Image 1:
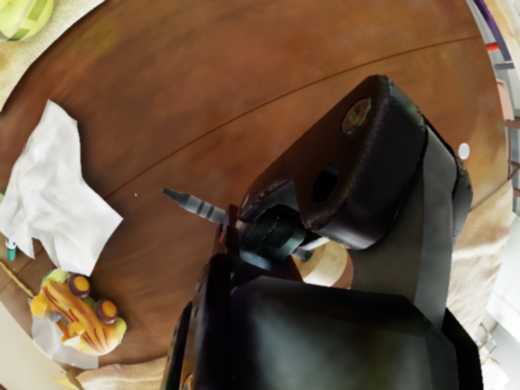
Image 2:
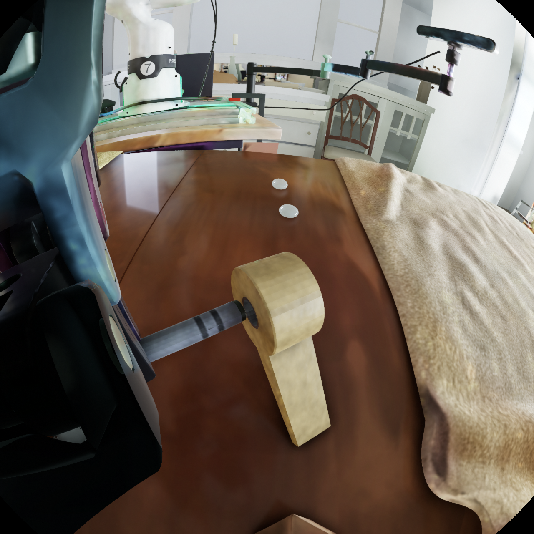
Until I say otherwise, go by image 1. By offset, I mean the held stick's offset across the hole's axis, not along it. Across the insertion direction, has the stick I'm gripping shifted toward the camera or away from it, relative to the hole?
It has shifted toward the camera.
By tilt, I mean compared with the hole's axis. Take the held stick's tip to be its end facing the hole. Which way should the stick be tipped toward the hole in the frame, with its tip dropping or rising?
dropping
